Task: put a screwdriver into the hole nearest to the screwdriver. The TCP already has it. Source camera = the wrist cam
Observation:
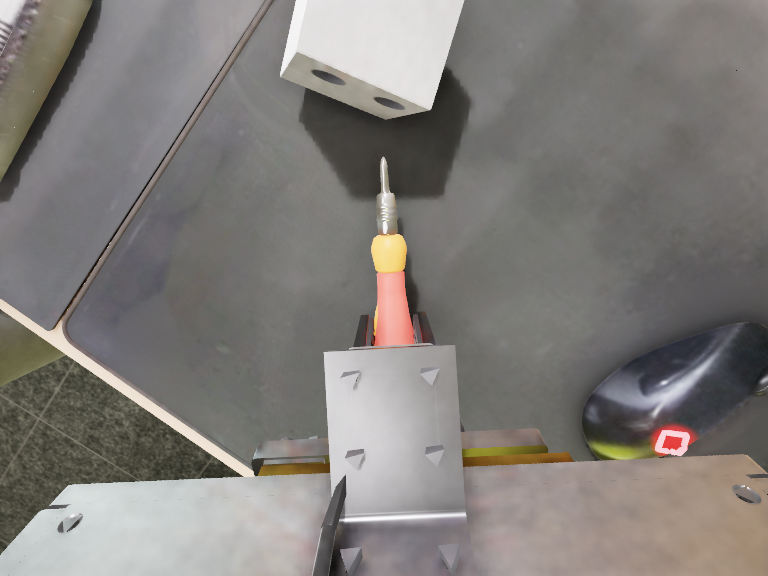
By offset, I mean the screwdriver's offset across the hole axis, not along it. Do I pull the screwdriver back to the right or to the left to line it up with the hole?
left

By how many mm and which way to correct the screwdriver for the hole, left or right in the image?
3.9 mm left

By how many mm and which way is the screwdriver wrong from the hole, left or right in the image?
3.9 mm right

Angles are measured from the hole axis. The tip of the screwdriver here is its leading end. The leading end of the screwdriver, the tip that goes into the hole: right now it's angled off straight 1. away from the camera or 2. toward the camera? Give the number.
1

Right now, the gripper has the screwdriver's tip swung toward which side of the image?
Left

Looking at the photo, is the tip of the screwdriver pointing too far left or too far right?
It's pointing too far left.

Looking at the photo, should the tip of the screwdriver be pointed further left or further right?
It should be pointed further right.
